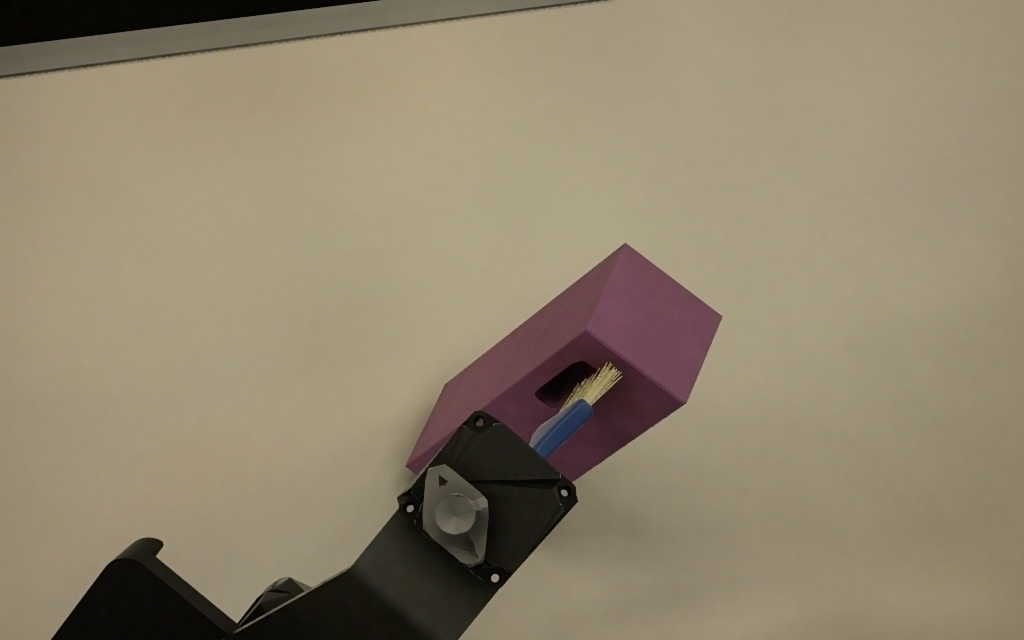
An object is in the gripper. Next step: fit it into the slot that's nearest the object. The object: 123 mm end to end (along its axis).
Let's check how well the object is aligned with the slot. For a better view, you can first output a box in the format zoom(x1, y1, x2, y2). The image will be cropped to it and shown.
zoom(510, 270, 770, 530)
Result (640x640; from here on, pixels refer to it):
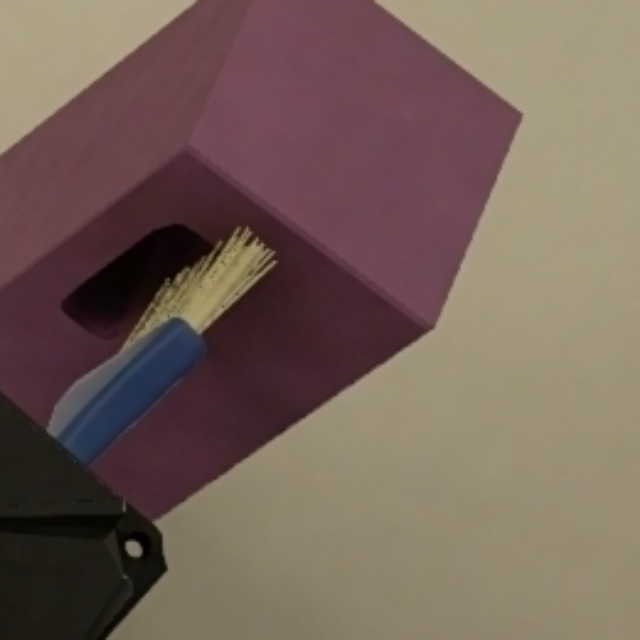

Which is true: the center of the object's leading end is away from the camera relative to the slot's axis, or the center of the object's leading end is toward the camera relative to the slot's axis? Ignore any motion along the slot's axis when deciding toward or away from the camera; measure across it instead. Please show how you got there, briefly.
Leading end at (220, 271), slot at (141, 282)
Gap along the axis ≈ 1.3 mm
Pushed straight in, it lands at (224, 262)
Its miss has a component of 52.5 px toward the camera
Scale that way ≈ 5.97 px/mm
Offset = 52.5 / 5.97 = 8.8 mm
Answer: Toward

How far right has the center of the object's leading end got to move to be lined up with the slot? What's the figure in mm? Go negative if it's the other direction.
-7.1

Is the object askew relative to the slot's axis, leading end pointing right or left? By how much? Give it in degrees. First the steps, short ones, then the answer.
Leading end at (220, 271)
30 mm back along its center line: (74, 444)
If it were straight, that would be at (126, 482)
The difference has a component of 63.0 px left
At about 9.89 px/mm, that's 63.0 / 9.89 = 6.4 mm
Its rear end leans asin(6.4 / 30) = 12° that way, so its leading end points right
Answer: Right, 12°

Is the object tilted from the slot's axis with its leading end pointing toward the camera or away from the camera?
Away

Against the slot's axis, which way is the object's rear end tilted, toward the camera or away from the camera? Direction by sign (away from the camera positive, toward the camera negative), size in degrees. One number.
-3

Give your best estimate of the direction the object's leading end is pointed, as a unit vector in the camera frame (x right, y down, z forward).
[0.51, -0.57, 0.64]

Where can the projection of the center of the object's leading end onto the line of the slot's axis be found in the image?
(137, 291)
